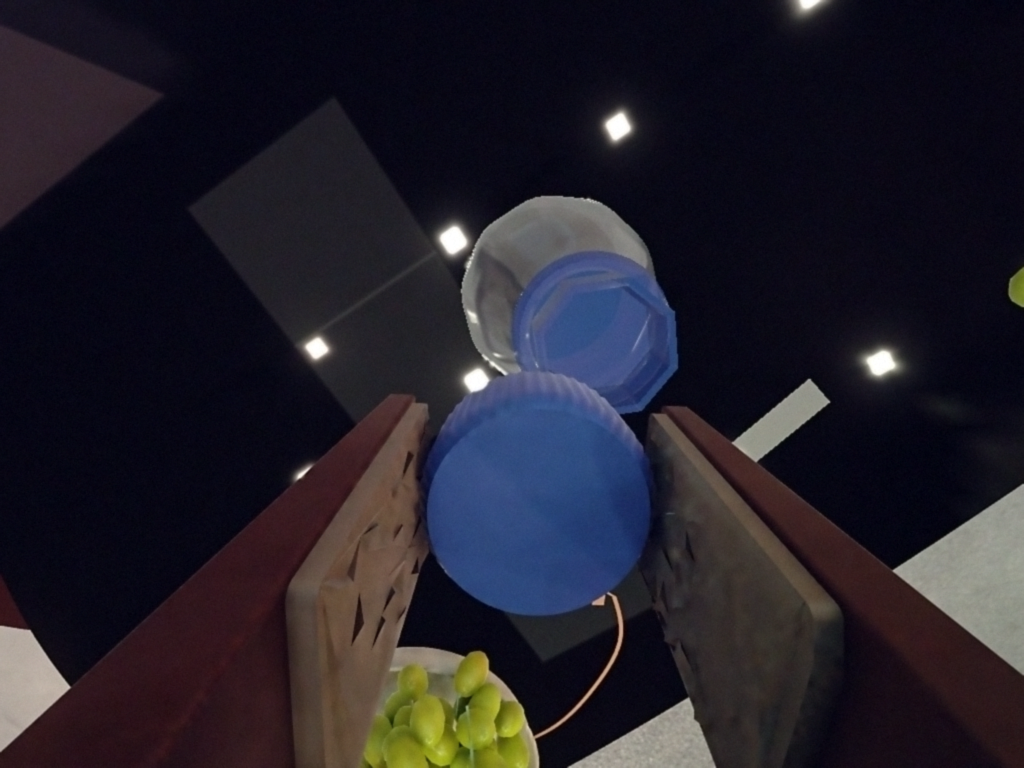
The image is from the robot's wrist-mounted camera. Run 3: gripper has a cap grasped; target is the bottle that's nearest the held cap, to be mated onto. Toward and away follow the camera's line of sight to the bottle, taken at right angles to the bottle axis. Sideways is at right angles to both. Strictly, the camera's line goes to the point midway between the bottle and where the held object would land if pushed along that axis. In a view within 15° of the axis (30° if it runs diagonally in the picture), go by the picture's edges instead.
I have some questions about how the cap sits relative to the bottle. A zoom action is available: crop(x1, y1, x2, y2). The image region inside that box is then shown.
crop(210, 170, 740, 700)
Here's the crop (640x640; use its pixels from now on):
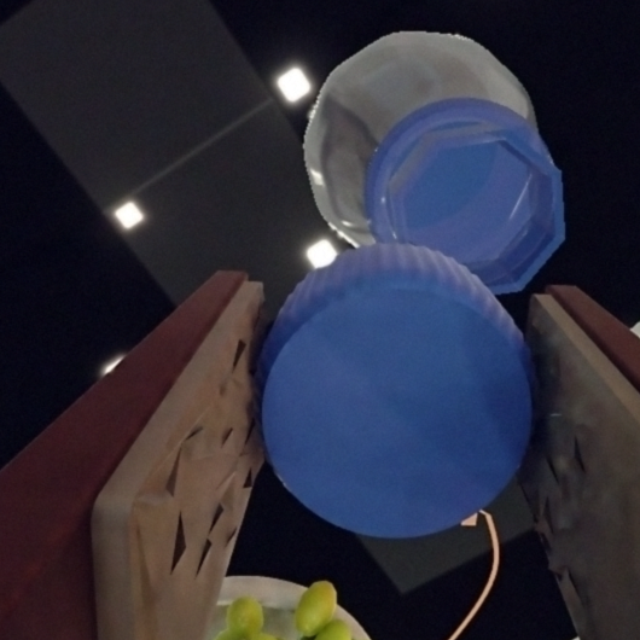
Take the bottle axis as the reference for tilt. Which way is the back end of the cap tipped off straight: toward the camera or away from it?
The back end is tipped toward the camera.
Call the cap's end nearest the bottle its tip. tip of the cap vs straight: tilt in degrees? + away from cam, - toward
+5°
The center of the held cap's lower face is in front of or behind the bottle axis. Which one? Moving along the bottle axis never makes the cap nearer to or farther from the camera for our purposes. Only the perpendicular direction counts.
Behind
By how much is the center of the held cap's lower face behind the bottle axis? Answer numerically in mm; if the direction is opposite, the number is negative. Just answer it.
9.4
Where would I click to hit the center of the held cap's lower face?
(390, 359)
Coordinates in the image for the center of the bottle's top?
(480, 218)
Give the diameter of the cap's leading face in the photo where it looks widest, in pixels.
239
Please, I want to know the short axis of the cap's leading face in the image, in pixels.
224
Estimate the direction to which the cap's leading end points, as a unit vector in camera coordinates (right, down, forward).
[0.00, -0.20, 0.98]
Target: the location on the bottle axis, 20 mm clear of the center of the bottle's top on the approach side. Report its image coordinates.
(518, 259)
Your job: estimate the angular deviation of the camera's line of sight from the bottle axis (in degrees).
17
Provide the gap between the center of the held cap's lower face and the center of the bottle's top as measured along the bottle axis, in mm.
11.9
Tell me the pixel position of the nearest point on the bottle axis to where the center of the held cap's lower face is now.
(500, 240)
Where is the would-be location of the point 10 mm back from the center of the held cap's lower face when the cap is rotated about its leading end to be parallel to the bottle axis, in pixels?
(394, 400)
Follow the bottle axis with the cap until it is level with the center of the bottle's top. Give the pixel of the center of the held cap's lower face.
(385, 322)
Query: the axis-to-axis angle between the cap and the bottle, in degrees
5
